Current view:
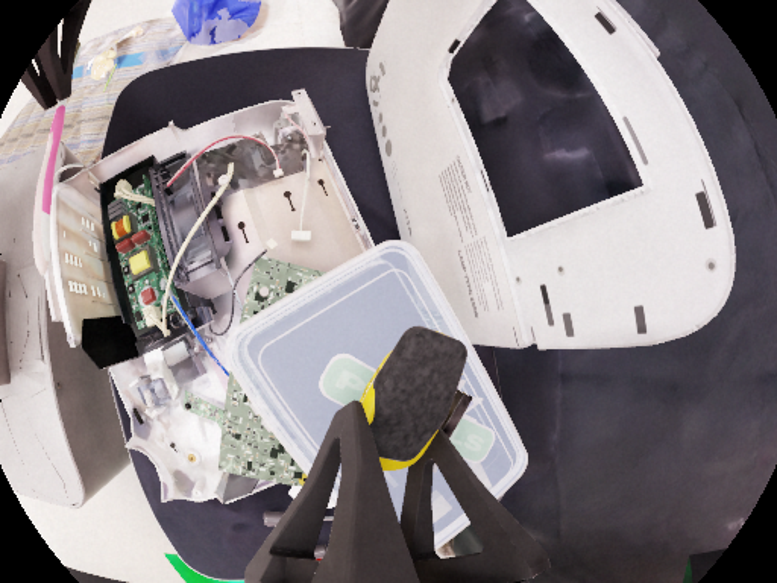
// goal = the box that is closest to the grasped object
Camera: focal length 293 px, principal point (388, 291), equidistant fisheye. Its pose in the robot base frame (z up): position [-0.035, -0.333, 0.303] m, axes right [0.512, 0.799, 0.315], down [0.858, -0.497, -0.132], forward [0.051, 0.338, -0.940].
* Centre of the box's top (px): (410, 431)
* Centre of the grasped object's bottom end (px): (392, 394)
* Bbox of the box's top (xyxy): [221, 236, 530, 567]
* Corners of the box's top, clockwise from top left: (221, 345), (406, 236), (530, 464), (409, 567)
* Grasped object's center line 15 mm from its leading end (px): (409, 408)
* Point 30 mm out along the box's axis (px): (439, 453)
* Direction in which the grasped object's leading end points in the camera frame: [-0.43, -0.09, 0.90]
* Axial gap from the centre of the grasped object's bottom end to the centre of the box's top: 7.6 mm
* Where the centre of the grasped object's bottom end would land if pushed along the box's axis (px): (387, 391)
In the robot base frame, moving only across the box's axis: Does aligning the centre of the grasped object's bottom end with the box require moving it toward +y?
No
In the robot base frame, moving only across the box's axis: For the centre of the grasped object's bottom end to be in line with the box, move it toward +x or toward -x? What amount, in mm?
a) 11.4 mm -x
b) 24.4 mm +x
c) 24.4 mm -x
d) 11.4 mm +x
b
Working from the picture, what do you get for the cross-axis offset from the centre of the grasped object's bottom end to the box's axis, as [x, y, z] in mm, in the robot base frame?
[24.4, -1.8, 0.0]
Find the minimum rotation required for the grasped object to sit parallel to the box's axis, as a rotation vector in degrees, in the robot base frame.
[0, -14, 0]
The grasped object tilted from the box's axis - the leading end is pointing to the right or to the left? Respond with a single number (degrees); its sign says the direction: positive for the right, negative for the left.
-7
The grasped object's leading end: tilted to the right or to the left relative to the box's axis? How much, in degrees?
7° left
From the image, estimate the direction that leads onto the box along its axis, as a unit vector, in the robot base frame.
[0.00, 0.00, -1.00]
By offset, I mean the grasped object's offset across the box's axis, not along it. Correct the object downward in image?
Yes
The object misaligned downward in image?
No
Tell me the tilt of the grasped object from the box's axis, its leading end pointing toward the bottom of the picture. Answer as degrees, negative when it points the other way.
-12
